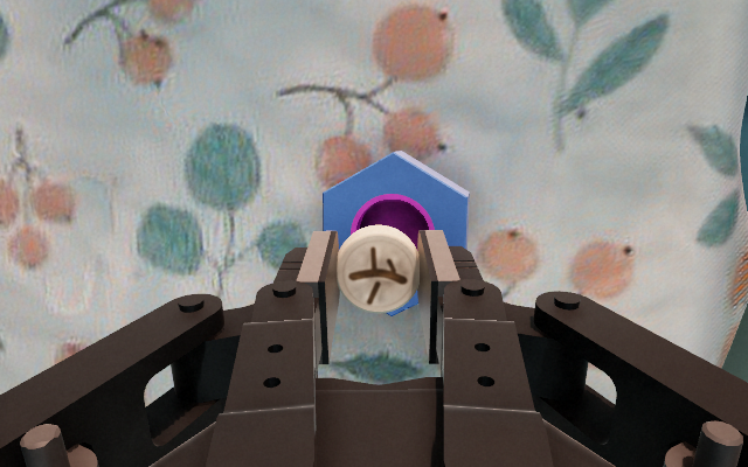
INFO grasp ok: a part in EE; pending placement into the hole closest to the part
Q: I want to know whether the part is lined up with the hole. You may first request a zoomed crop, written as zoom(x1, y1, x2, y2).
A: zoom(300, 150, 460, 310)
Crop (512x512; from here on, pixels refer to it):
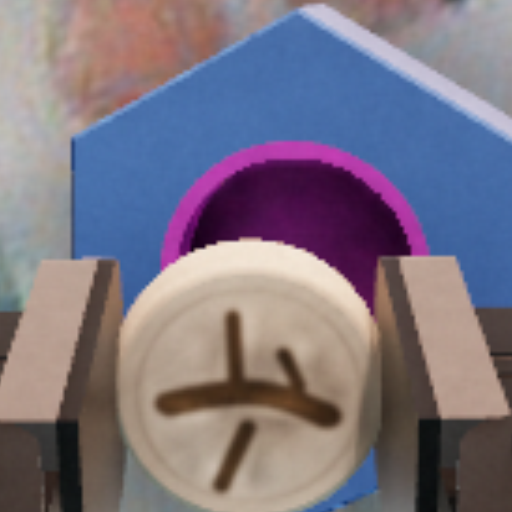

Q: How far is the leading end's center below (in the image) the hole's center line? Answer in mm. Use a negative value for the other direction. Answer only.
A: 4

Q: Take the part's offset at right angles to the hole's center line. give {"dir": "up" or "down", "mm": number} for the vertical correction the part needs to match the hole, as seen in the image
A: {"dir": "up", "mm": 4}

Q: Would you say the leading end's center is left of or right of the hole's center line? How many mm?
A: Right, 1 mm

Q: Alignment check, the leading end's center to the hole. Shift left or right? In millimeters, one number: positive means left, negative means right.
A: 1

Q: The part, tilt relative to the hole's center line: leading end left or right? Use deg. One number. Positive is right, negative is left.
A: -11

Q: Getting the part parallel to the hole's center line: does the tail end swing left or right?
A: Left

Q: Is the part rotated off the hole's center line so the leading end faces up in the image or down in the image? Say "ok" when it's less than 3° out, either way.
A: Up

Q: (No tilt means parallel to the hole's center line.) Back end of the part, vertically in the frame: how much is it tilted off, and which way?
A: 5°, down
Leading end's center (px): (249, 362)
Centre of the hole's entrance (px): (293, 277)
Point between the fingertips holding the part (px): (250, 386)
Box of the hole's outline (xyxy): [176, 157, 414, 393]
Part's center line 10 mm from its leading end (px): (249, 396)
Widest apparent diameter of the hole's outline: 241 px
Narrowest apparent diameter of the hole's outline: 231 px
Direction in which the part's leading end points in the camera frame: [0.01, -0.25, 0.97]

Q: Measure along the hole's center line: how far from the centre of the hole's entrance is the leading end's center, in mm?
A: Hard to tell when looking along the axis: probably 19 to 39 mm. A look from the side would help.
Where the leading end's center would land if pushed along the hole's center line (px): (298, 309)
